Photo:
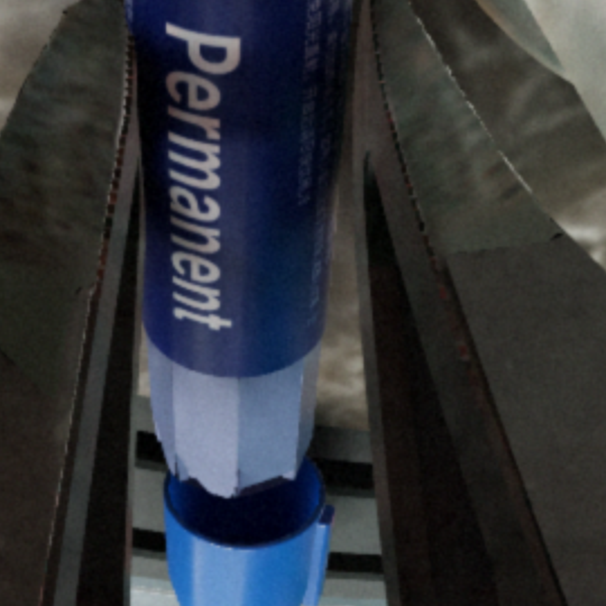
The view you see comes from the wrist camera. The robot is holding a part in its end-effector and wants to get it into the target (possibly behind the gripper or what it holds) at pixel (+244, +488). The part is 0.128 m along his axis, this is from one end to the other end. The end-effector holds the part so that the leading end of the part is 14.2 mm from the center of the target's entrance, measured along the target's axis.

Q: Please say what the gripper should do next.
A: Tilt the part's tail end 3° to the far side, pivoting on its leading end. Move the part 1.5 mm right and 1.7 mm to the far side. Then push it straight in.
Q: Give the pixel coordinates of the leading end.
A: [234, 440]
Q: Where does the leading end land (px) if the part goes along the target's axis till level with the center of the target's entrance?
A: [232, 497]
